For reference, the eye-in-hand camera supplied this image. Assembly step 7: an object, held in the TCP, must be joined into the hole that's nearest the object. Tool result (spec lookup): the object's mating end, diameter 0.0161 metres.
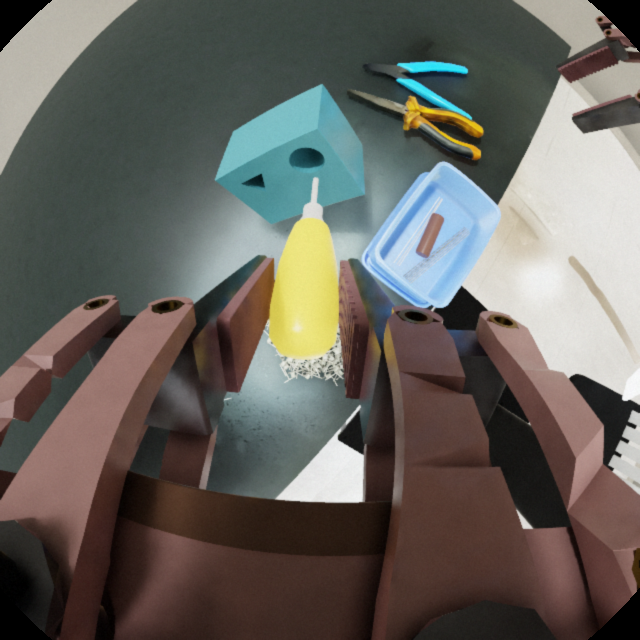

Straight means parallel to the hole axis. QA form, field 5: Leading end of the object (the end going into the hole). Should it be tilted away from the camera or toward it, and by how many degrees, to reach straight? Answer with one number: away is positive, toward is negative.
-8.5°
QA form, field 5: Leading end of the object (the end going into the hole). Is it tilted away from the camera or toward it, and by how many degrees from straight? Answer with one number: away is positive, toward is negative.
8.5°
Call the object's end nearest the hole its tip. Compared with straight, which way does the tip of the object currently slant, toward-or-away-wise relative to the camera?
Away from the camera
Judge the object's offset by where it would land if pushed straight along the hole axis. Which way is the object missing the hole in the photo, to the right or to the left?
It's missing it to the right.
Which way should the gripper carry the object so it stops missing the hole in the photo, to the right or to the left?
It should carry it to the left.
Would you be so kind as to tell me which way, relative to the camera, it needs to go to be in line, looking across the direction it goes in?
Away from the camera
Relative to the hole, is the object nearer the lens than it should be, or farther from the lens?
Nearer
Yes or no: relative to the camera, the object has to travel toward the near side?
No
